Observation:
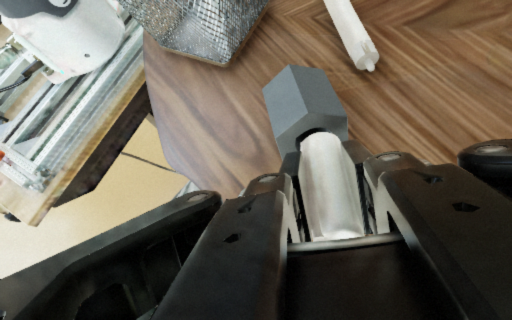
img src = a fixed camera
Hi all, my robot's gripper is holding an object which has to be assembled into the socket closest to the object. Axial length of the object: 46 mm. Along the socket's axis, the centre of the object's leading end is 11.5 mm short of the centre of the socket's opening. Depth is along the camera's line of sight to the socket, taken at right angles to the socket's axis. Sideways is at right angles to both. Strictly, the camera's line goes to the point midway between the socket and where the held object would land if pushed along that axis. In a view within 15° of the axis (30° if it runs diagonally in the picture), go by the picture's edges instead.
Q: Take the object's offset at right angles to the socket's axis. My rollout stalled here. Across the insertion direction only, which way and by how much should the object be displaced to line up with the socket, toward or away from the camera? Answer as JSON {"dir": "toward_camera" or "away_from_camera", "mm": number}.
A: {"dir": "away_from_camera", "mm": 10.1}
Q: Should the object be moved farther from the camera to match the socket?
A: Yes
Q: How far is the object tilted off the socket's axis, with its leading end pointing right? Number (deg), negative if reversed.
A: 8
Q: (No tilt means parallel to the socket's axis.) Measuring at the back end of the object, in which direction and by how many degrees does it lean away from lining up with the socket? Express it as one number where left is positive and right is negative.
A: +8°
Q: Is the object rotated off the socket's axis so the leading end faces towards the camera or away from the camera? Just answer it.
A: Away
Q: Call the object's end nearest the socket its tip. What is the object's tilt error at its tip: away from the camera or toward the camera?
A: The tip is off by 4° away from the camera.
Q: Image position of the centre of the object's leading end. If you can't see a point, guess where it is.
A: (319, 144)
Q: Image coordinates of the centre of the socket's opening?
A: (313, 141)
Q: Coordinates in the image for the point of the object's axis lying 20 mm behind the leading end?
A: (326, 181)
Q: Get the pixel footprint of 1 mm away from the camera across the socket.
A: 1.3
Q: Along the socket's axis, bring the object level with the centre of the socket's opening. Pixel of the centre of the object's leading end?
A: (312, 126)
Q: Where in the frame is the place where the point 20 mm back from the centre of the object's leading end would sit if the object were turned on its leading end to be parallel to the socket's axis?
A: (333, 181)
